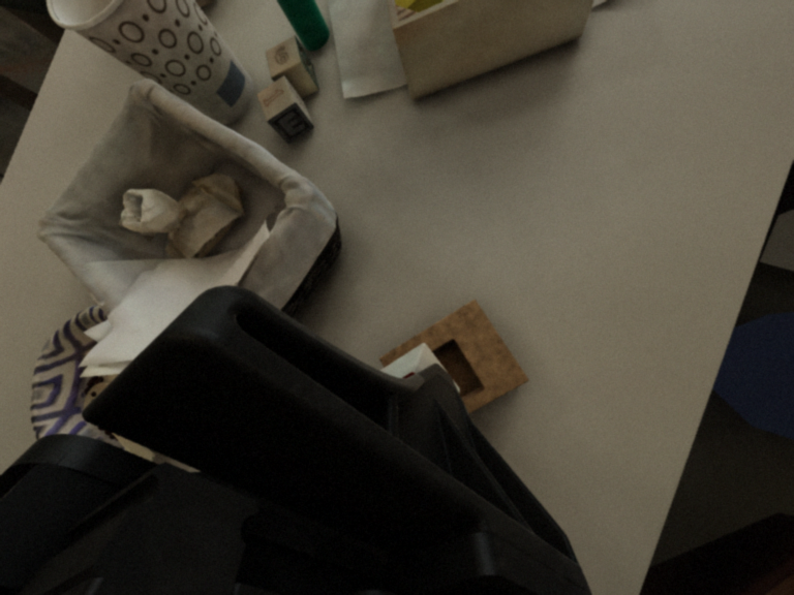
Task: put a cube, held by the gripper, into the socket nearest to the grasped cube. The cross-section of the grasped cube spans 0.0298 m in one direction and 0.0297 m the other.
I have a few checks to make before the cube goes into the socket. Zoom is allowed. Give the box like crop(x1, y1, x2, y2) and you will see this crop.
crop(340, 270, 530, 460)
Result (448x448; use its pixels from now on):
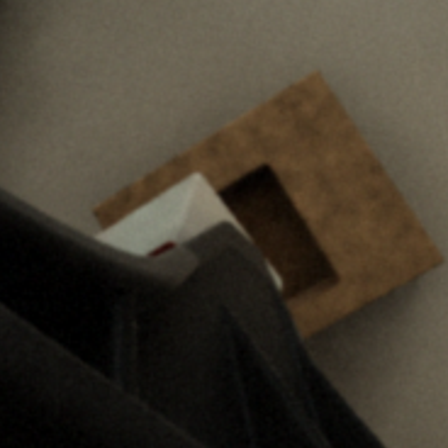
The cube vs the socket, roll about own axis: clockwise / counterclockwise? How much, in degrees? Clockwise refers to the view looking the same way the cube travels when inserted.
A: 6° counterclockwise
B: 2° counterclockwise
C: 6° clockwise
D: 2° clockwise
B
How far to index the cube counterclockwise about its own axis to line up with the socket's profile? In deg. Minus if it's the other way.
-2
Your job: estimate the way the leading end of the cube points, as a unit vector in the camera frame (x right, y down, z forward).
[0.23, -0.23, 0.94]
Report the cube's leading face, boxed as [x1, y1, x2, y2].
[91, 169, 284, 344]
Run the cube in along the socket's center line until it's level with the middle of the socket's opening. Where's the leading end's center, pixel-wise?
(211, 240)
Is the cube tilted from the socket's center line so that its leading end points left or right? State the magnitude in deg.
Hard to tell from this view: somewhere between 4° left and 26° right. A closer look or another angle would help.
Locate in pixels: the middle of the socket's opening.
(245, 253)
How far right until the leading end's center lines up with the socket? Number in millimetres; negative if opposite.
9.0
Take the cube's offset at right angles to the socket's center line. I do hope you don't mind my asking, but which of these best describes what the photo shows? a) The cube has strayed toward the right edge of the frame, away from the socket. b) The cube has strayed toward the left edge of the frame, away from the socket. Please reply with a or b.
b
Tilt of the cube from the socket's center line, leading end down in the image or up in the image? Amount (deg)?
Can't tell exactly from this view: probably between 38° up and 8° up. I'd look again from closer, or from another side.
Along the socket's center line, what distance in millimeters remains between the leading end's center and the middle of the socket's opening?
Unclear from nearly end-on: roughly 35 to 55 mm. A look from the side would help.
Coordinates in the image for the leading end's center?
(185, 260)
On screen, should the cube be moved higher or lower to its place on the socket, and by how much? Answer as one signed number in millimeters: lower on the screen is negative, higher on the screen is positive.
-3.3 mm
